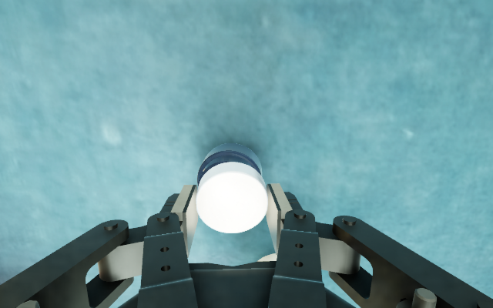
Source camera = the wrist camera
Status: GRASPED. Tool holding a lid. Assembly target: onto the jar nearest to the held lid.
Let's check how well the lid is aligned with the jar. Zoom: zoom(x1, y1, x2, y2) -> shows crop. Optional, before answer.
zoom(190, 140, 320, 270)
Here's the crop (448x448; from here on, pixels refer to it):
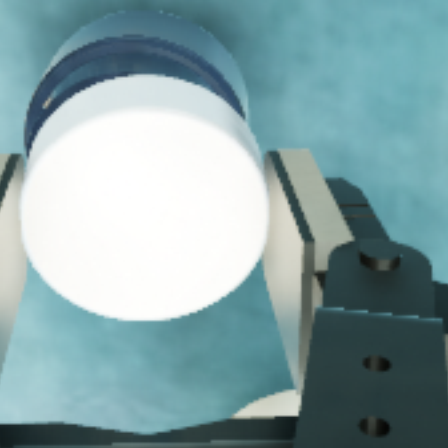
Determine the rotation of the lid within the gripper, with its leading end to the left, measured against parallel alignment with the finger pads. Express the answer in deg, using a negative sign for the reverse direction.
0
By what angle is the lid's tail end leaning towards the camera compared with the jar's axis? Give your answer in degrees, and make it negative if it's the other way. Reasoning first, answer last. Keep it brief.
If it were straight, the lid would be seen about 26° from end-on
It's seen about 31° from end-on
Its tail end leans 31 - 26 = 5° further from the camera, so its leading end points nearer to the camera
Answer: -5
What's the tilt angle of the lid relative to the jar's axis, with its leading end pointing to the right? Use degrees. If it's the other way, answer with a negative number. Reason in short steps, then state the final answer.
Leading end at (145, 181)
10 mm back along its center line: (145, 213)
If it were straight, that would be at (139, 208)
The difference has a component of 6.9 px to the right
At about 6.26 px/mm, that's 6.9 / 6.26 = 1.1 mm
Its tail end leans asin(1.1 / 10) = 6° that way, so its leading end points to the left
Answer: -6
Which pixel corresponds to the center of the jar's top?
(128, 170)
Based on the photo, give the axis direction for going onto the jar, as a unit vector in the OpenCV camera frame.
[0.05, -0.31, 0.95]
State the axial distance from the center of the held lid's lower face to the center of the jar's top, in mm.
3.5 mm
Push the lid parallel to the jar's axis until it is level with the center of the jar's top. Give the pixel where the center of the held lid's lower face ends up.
(147, 172)
